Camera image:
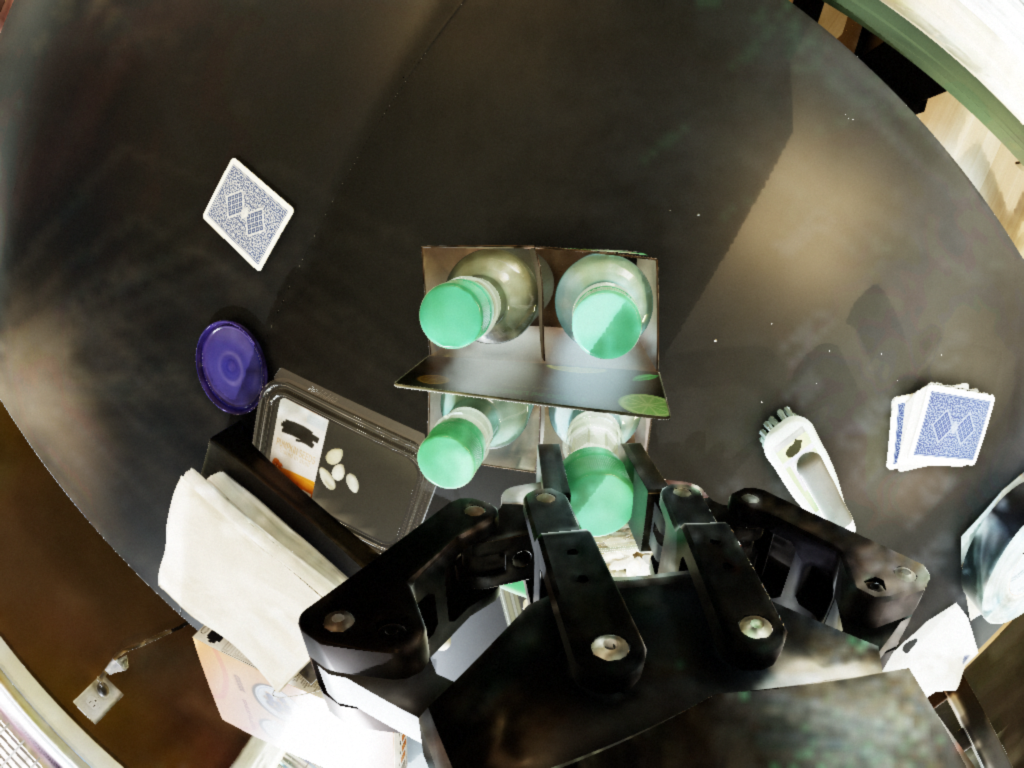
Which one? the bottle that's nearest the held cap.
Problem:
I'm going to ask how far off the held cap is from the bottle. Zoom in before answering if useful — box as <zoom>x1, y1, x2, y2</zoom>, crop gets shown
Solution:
<zoom>510, 370, 650, 510</zoom>
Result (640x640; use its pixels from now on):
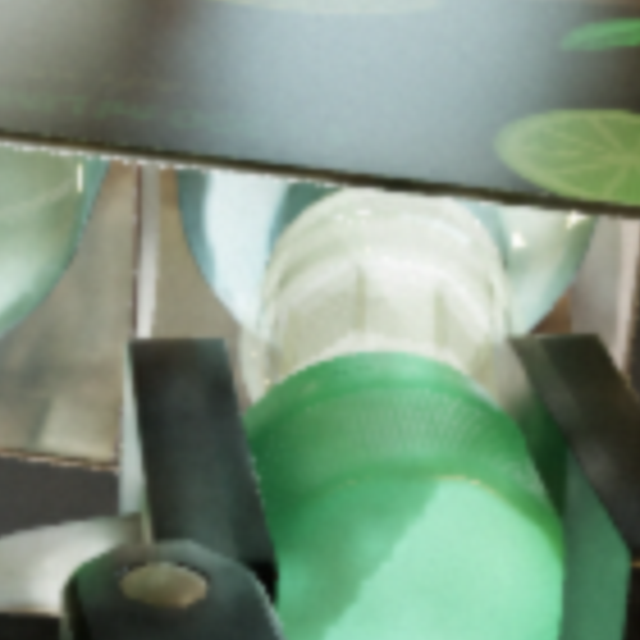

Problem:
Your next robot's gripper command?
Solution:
Swing the held cap's back end 9 deg left, pivoting on its leading end. Move the held cap 3 mm to the far side. Then guide it straight on.
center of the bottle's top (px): [380, 439]
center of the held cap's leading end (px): [369, 496]
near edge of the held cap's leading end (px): [375, 348]
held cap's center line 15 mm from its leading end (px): [398, 588]
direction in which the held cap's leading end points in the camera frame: [0.01, -0.26, 0.97]
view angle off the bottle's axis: 25 deg
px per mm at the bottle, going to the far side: 10.7
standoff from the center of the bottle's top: 17 mm
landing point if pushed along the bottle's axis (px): [374, 404]
